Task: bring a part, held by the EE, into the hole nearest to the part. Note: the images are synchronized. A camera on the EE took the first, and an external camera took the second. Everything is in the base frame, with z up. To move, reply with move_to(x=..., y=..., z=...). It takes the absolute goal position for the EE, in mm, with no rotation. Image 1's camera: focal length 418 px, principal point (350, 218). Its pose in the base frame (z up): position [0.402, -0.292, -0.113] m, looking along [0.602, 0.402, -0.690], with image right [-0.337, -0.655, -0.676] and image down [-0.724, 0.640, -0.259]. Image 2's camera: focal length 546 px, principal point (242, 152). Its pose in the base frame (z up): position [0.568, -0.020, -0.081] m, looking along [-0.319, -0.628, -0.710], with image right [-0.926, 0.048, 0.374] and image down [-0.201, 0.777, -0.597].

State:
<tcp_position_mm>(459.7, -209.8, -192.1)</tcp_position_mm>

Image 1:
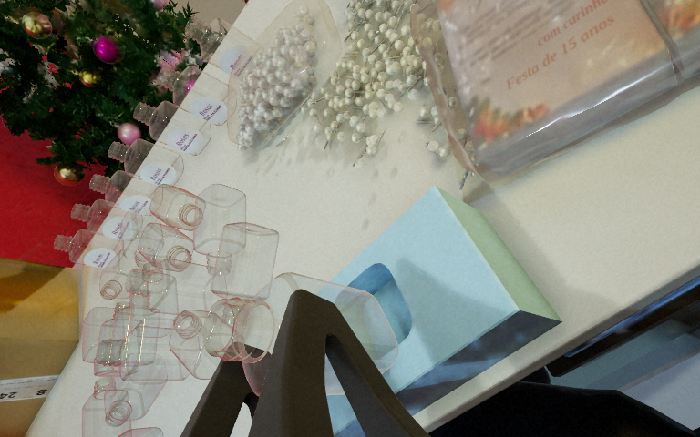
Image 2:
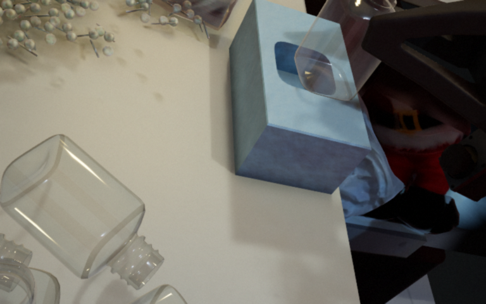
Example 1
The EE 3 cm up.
move_to(x=459.7, y=-209.8, z=-162.1)
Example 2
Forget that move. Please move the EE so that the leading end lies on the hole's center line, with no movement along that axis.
move_to(x=466.8, y=-216.6, z=-192.1)
